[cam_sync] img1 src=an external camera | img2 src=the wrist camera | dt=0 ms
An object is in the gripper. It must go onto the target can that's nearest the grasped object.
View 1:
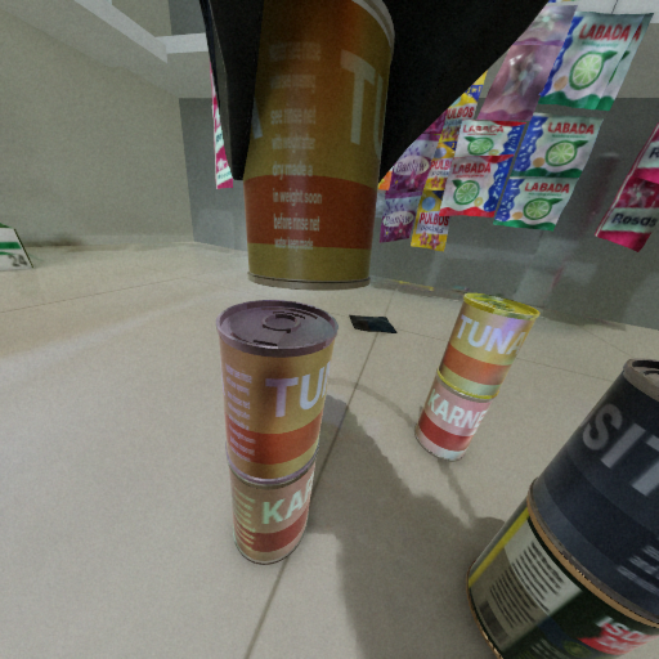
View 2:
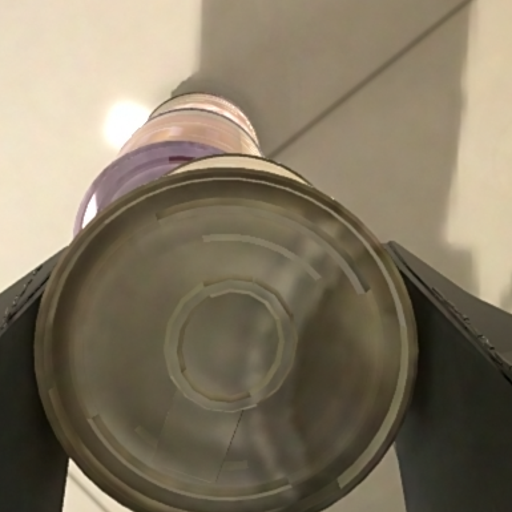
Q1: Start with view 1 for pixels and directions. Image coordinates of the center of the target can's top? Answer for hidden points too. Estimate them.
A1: [280, 318]

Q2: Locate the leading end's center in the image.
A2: [310, 279]

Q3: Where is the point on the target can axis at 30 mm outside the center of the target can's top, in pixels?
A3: [283, 250]

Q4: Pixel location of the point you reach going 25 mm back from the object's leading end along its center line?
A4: [311, 219]

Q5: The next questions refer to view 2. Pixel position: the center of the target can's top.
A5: [178, 247]

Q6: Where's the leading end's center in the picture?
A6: [231, 270]

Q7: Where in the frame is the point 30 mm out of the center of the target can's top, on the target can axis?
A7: [171, 283]

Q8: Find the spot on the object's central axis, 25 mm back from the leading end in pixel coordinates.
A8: [230, 291]

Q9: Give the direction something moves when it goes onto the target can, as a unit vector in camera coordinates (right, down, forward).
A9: [-0.01, -0.20, 0.98]

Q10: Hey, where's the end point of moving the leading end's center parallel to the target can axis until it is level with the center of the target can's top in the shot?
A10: [231, 250]

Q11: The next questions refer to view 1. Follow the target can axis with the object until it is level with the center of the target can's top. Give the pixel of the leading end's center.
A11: [306, 316]

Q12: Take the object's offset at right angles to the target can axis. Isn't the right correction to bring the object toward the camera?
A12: Yes

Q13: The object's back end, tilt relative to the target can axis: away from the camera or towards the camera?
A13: Away

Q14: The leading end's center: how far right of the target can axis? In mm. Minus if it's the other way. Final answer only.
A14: +12

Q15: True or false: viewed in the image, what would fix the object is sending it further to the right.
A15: False

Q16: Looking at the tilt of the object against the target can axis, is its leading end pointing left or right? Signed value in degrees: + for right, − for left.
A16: +3.7

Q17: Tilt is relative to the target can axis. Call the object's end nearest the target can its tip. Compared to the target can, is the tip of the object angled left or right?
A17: Right.

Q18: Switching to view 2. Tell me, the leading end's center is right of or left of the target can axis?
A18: Right

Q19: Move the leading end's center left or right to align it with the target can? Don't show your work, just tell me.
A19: Left
